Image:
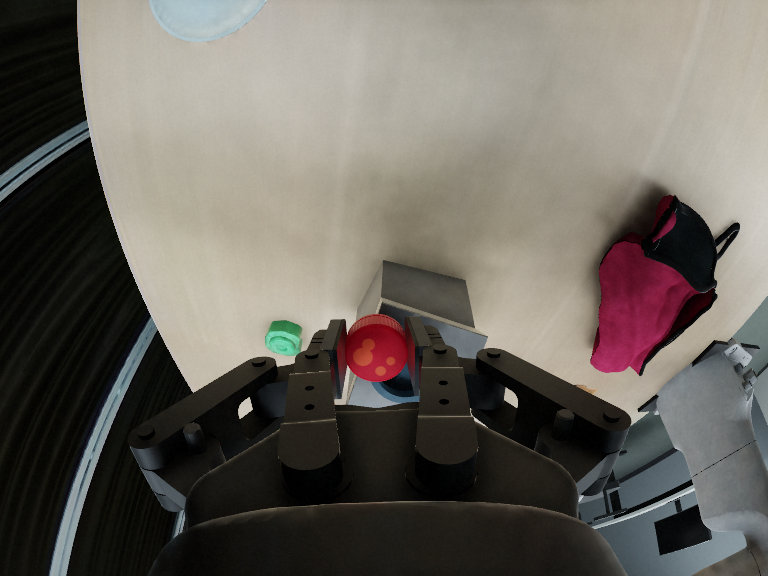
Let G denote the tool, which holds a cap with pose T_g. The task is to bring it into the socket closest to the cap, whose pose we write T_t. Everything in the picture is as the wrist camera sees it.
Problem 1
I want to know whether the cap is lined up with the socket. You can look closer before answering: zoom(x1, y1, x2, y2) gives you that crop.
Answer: zoom(270, 210, 510, 450)
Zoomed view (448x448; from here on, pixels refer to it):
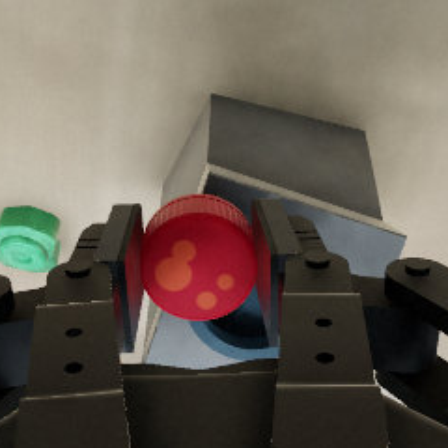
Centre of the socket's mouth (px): [255, 295]
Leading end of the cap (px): [198, 246]
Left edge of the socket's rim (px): [197, 307]
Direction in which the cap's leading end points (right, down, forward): [-0.04, -0.21, 0.98]
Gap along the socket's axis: 4.9 mm
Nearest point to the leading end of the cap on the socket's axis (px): [257, 300]
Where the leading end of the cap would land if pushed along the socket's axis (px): [198, 242]
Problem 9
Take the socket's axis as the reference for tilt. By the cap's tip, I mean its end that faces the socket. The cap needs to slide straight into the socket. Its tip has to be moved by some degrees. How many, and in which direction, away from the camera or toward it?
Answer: 9 degrees, away from the camera.
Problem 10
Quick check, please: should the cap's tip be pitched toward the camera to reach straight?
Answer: No
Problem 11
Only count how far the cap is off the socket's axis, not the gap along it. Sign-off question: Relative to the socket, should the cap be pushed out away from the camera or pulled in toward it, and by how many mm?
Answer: Out away from the camera, 18.0 mm
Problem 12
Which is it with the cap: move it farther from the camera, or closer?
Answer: Move it farther from the camera, 18.0 mm.
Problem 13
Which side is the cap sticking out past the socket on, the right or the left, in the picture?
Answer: left
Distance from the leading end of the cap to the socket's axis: 21.8 mm
